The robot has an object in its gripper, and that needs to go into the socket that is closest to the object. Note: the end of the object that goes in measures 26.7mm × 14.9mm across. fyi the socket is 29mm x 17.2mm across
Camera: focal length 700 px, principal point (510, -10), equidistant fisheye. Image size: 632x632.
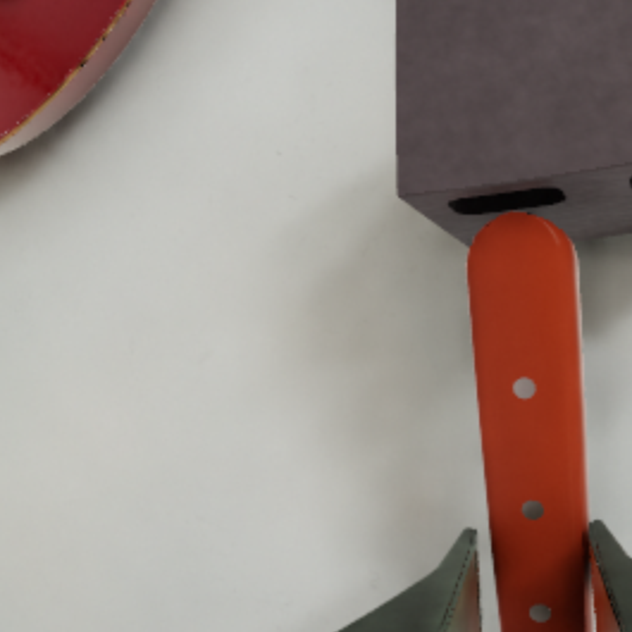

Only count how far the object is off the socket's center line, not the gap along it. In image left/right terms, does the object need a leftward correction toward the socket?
Yes
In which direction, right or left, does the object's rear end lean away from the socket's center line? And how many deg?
1.2° left
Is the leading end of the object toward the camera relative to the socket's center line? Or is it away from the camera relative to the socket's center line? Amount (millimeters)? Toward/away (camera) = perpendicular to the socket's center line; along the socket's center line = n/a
Can't tell exactly from this view: probably between 3.0 mm toward and 7.0 mm away. A closer look or another angle would help.
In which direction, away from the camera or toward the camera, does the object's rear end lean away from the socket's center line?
Away
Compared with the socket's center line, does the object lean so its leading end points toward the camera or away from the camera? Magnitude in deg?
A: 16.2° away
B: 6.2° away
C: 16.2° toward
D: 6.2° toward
D
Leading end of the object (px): (518, 215)
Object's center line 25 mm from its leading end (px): (525, 314)
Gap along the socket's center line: 3.7 mm
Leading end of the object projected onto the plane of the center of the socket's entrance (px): (517, 201)
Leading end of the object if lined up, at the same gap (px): (508, 216)
